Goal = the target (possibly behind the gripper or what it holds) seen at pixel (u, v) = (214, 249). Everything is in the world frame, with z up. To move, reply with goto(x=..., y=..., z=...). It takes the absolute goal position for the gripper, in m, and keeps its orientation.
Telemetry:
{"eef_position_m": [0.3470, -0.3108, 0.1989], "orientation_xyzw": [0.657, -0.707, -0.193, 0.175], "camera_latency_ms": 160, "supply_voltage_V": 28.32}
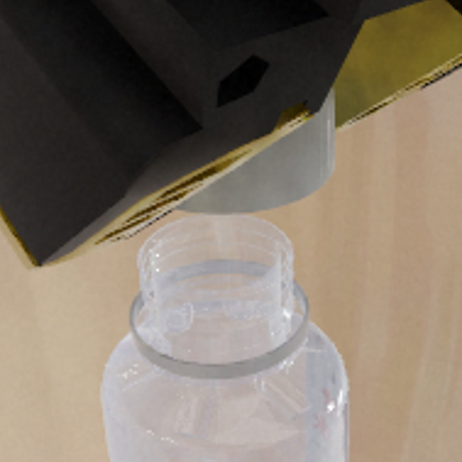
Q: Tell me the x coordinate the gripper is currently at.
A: 0.3470 m

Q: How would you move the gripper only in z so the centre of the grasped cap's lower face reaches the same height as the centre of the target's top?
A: goto(x=0.3470, y=-0.3108, z=0.1797)
